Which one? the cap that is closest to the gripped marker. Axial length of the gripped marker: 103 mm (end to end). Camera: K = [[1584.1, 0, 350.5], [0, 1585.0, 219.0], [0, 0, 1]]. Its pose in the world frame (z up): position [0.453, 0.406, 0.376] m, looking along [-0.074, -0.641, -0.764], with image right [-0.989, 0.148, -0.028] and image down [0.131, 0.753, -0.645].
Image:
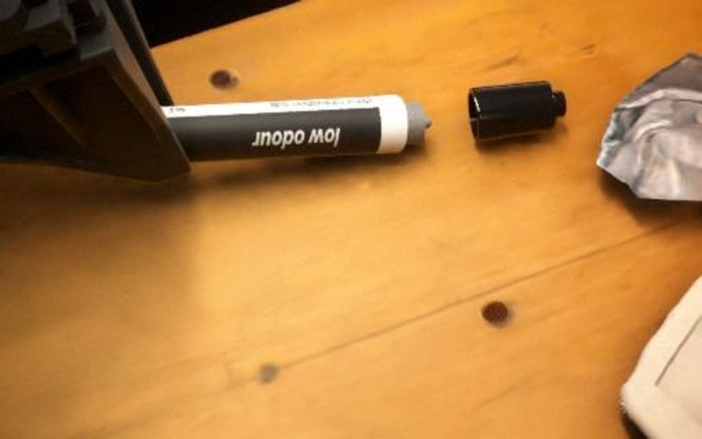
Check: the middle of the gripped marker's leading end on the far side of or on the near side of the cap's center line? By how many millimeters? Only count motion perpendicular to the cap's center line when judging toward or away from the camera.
Hard to tell from this view: somewhere between 2.0 mm to the near side and 10.0 mm to the far side. I'd look again from closer, or from another side.
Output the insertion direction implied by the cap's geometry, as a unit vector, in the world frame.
[-1.00, 0.00, 0.00]
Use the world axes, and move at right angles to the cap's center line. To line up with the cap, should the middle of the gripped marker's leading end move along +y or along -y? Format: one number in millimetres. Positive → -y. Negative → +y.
-0.7
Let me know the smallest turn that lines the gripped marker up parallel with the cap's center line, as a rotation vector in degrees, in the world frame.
[0, 11, -5]
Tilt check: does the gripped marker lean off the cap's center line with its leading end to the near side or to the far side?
far side
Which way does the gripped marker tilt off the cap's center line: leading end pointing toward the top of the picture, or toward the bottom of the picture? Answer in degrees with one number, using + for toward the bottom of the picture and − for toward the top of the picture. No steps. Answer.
4
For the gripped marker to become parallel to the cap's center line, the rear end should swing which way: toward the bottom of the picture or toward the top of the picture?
down
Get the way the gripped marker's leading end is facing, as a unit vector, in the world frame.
[-0.98, -0.08, -0.20]
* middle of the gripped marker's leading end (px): (431, 122)
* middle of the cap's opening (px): (473, 115)
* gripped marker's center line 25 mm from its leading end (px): (356, 125)
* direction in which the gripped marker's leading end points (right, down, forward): [0.96, -0.06, 0.28]
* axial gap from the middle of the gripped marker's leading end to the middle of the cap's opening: 13.3 mm
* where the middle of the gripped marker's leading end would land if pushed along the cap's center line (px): (472, 116)
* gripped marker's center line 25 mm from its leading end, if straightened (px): (354, 132)
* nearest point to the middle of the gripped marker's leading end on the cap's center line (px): (432, 120)
